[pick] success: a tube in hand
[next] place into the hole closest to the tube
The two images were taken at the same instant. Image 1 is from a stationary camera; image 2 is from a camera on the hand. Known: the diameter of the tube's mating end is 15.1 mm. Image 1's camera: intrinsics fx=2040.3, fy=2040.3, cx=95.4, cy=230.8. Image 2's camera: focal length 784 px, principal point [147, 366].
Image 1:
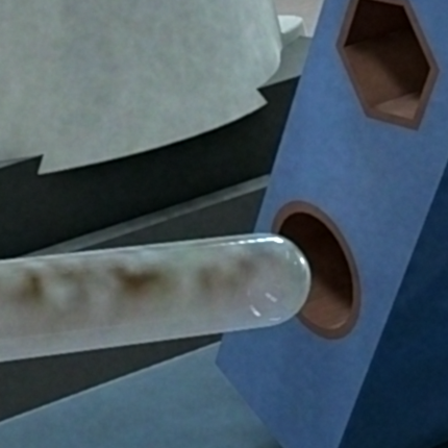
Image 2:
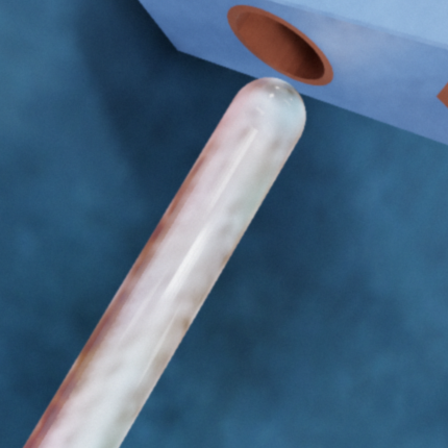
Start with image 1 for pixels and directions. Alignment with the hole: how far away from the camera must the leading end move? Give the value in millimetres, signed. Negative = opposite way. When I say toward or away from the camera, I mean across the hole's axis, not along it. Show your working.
Image 1: leading end at [301, 275], hole at [314, 270]
Image 2: leading end at [285, 87], hole at [279, 47]
Let g be the gap along the axis, d the offset away from image 1's camera, and s the offset downward in image 1
s ≈ 0.0 mm
In image 1 it looks 2.2 mm out along the axis: 0.84 g + 0.55 d = 2.2
In image 2 it looks 5.2 mm across the axis (right is positive): -1.0 d + 0.08 s = 5.2
Solving: g = 6.0 mm, d = -5.2 mm
Answer: 5.2
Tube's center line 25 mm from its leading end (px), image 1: [172, 290]
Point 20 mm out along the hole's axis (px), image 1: [218, 306]
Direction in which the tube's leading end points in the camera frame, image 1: [0.87, -0.09, 0.48]
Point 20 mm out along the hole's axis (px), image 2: [225, 133]
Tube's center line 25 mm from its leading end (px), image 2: [224, 190]
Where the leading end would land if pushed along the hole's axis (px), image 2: [301, 61]
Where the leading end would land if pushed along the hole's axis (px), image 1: [330, 264]

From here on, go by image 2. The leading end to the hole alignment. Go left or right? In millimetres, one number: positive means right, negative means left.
-5.2
